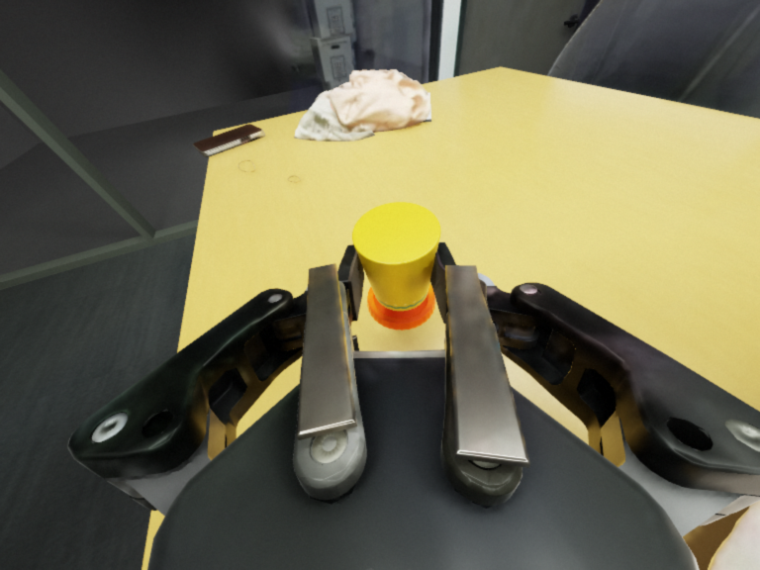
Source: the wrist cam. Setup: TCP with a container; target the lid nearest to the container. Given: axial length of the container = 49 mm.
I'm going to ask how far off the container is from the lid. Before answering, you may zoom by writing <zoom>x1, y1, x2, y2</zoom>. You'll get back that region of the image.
<zoom>300, 180, 510, 390</zoom>
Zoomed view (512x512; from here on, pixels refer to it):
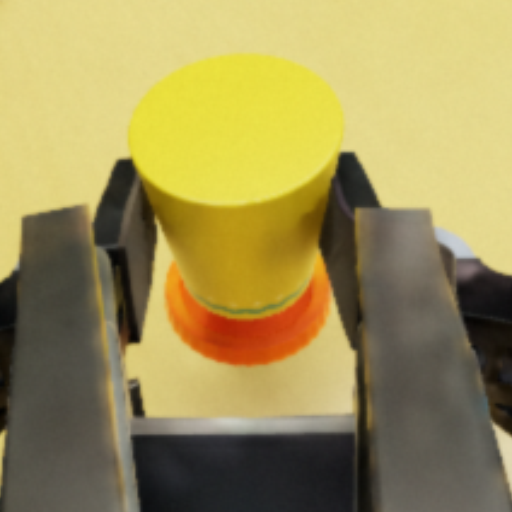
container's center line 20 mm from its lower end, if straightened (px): (244,207)
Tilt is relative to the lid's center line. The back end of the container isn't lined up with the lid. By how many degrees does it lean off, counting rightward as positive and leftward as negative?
-2°
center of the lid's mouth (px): (246,279)
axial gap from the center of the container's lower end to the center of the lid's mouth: 18.9 mm
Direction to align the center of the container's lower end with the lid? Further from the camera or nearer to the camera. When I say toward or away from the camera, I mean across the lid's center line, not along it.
further
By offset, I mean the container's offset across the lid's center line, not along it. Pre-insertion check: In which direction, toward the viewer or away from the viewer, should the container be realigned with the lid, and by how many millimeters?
Away from the viewer, 8.7 mm
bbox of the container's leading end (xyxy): [181, 209, 314, 320]
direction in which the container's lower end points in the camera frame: [0.12, 0.56, 0.82]
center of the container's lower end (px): (246,261)
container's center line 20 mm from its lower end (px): (242,214)
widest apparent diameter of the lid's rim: 133 px
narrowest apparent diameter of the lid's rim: 104 px
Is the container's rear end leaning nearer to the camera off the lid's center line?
yes
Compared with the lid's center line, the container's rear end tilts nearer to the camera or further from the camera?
nearer
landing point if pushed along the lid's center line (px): (248,304)
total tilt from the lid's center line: 6°
